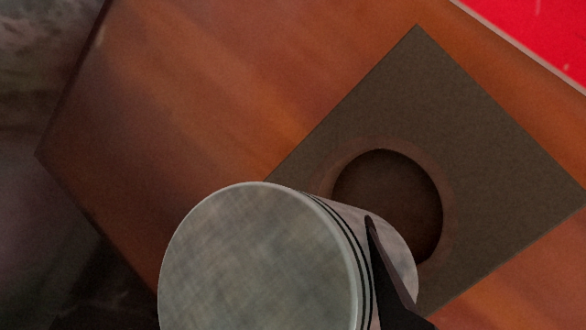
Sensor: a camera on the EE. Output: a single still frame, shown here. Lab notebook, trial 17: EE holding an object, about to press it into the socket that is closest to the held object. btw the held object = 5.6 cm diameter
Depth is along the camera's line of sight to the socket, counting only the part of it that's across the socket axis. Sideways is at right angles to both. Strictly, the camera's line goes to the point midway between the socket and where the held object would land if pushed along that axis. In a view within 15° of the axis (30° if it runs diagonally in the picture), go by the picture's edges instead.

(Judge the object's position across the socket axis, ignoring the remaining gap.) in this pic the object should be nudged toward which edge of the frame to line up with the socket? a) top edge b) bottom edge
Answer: a
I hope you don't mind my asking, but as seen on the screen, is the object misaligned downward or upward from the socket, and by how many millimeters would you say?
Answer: Downward, 17.1 mm
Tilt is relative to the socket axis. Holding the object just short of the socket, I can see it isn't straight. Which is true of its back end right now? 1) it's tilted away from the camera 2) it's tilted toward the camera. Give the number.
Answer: 2
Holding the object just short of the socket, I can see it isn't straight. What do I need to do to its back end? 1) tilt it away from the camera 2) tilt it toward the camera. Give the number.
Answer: 1
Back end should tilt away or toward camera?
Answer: away
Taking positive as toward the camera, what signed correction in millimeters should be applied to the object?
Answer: +13.3 mm
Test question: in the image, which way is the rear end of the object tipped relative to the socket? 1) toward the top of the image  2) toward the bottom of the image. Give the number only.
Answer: 1
